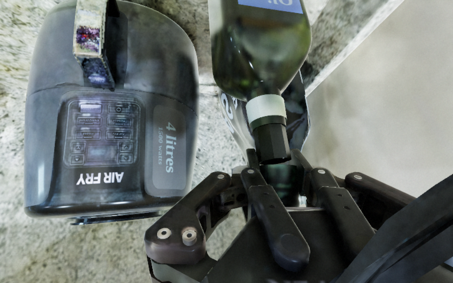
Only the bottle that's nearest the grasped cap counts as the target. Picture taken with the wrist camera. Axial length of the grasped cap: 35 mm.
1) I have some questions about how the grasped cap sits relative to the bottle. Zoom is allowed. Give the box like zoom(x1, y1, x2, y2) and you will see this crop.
zoom(220, 130, 320, 230)
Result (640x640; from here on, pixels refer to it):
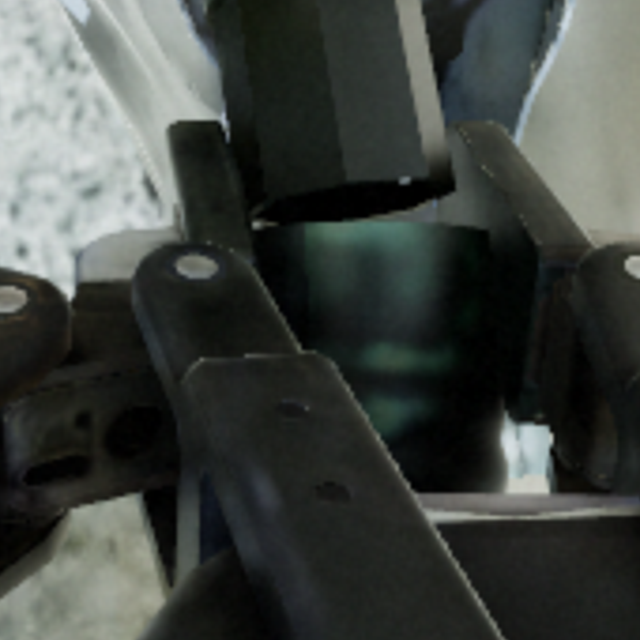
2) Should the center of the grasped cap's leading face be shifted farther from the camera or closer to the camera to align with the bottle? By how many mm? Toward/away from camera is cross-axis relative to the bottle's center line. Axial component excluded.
Can't tell exactly from this view: probably between 8.0 mm closer and 3.0 mm farther. I'd look again from closer, or from another side.
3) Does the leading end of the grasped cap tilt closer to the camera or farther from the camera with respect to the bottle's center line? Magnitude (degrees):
closer, 3°
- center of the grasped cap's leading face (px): (354,236)
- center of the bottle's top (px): (346,204)
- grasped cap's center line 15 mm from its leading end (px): (360,366)
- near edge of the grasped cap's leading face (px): (350,220)
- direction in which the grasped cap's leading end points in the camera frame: [0.01, -0.97, 0.24]
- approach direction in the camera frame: [-0.08, -0.94, 0.32]
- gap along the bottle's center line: 4.0 mm
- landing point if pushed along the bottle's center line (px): (348,203)
